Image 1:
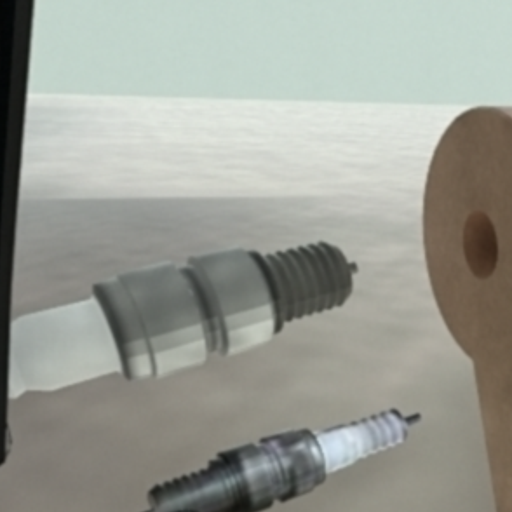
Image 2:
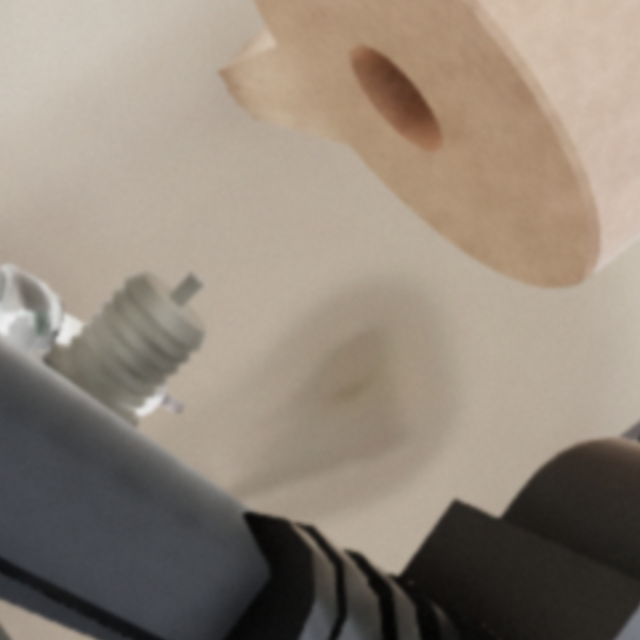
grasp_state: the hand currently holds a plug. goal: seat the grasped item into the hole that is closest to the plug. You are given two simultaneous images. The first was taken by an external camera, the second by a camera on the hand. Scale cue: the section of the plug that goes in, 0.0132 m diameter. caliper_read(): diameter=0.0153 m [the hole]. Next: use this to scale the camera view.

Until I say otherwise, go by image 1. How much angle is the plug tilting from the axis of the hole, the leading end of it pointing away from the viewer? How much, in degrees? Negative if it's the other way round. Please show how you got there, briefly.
If it were straight, the plug would be seen about 70° from end-on
It's seen about 64° from end-on
Its rear end leans 70 - 64 = 6° toward the viewer, so its leading end points away from the viewer
Answer: 6
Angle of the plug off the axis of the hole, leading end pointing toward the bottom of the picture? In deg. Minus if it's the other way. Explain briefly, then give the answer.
Leading end at (357, 266)
50 mm back along its center line: (77, 342)
If it were straight, that would be at (64, 300)
The difference has a component of 42.5 px toward the bottom of the picture
At about 6.3 px/mm, that's 42.5 / 6.3 = 6.7 mm
Its rear end leans asin(6.7 / 50) = 8° that way, so its leading end points toward the top of the picture
Answer: -8
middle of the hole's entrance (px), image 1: (479, 245)
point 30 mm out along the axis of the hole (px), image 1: (351, 259)
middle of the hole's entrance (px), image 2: (395, 99)
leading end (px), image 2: (199, 276)
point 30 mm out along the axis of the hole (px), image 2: (194, 282)
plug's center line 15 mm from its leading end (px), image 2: (117, 361)
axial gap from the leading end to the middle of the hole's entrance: 29.1 mm
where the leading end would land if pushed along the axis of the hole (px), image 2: (390, 101)
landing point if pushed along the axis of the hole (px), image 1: (481, 252)
